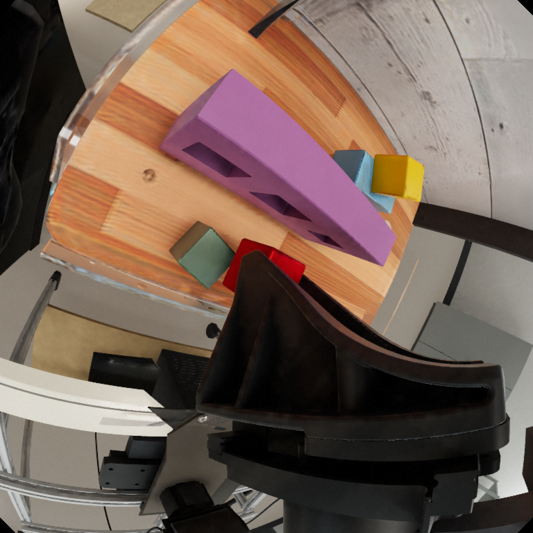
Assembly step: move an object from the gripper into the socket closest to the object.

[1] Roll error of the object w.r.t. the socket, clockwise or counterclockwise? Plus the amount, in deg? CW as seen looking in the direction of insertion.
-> Clockwise, 3 degrees

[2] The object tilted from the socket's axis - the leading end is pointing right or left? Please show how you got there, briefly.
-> Leading end at (274, 251)
10 mm back along its center line: (267, 267)
If it were straight, that would be at (266, 266)
The difference has a component of 0.9 px right
At about 1.76 px/mm, that's 0.9 / 1.76 = 0.5 mm
Its tail end leans asin(0.5 / 10) = 3° that way, so its leading end points left
Final answer: Left

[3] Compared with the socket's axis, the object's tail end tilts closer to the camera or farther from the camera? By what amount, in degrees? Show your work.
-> If it were straight, the object would be seen about 88° from end-on
It's seen about 85° from end-on
Its tail end leans 88 - 85 = 3° closer to the camera, so its leading end points farther from the camera
Final answer: Closer, 3 degrees

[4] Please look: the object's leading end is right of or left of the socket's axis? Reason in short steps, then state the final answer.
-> Leading end at (274, 251), socket at (280, 206)
Gap along the axis ≈ 25.9 mm
Pushed straight in, it lands at (294, 211)
Its miss has a component of 15.5 px right
Scale that way ≈ 1.7 px/mm
Offset = 15.5 / 1.7 = 9.1 mm
Final answer: Right
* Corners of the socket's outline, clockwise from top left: (247, 191), (277, 195), (313, 222), (282, 214)
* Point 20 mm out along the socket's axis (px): (265, 235)
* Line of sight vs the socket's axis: 78 degrees
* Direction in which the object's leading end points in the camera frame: [0.41, -0.91, 0.02]
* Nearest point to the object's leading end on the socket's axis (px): (260, 244)
